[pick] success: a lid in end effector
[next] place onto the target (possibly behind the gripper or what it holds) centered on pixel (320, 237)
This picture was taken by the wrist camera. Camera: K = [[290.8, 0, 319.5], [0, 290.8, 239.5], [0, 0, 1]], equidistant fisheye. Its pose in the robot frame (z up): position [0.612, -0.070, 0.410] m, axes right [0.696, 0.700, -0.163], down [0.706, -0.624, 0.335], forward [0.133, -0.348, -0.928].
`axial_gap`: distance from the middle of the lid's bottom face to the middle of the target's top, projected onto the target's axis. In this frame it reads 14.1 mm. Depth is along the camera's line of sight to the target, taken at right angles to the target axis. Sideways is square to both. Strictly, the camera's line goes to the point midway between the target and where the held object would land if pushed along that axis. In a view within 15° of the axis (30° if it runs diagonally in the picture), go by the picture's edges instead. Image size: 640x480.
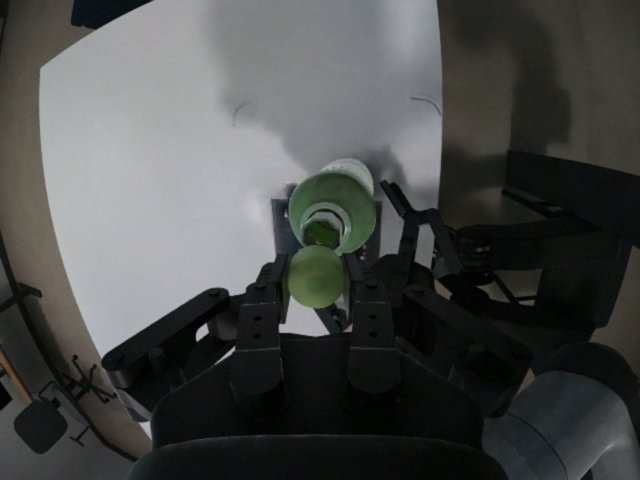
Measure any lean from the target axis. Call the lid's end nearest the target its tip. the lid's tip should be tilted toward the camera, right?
yes

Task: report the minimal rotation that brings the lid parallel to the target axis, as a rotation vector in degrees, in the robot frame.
[9, -5, 0]

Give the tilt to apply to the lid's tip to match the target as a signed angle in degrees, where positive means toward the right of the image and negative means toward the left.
+8°

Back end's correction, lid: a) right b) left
b

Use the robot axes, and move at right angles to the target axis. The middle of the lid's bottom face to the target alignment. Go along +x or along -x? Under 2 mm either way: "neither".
-x

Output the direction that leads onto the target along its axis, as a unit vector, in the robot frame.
[0.00, 0.00, -1.00]

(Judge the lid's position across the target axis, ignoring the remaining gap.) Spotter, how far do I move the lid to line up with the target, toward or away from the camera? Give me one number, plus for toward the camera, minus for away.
+13 mm

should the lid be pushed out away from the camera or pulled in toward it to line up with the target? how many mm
pulled in toward the camera, 13 mm
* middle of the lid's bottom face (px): (316, 270)
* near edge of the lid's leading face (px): (326, 247)
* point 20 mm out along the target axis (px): (314, 250)
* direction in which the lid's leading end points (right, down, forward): [-0.01, -0.29, 0.96]
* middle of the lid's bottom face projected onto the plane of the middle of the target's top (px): (320, 260)
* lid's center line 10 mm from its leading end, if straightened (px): (312, 278)
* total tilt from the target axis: 10°
